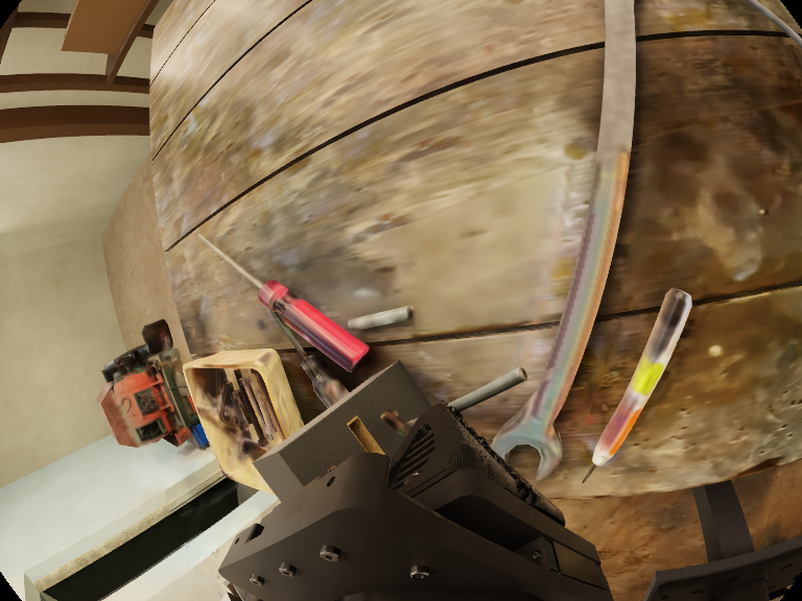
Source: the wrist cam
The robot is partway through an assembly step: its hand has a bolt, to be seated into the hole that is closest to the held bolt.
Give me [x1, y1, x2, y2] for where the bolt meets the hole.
[230, 270, 510, 550]
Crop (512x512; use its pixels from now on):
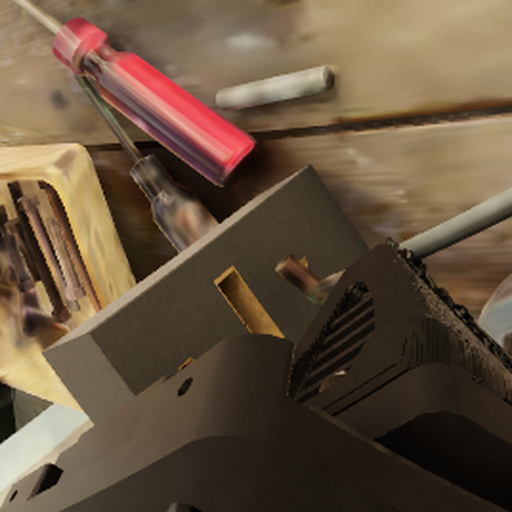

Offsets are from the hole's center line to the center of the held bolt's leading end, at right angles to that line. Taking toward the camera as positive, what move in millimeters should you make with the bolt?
7.3 mm

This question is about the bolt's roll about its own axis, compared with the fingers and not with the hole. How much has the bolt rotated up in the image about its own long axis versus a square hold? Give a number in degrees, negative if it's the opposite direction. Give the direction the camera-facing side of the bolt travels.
4

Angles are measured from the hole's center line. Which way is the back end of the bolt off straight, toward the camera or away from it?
Toward the camera, by 7°.

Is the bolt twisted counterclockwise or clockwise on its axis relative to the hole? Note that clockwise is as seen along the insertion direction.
Counterclockwise

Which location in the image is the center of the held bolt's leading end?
(311,294)

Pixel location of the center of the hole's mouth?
(254,316)

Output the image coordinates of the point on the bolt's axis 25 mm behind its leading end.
(367,271)

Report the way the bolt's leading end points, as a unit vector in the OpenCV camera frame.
[-0.59, 0.52, 0.61]

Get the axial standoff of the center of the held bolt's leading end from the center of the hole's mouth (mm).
18.6

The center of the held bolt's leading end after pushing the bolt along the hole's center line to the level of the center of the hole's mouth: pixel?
(270,311)

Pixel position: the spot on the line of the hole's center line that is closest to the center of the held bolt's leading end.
(295,300)
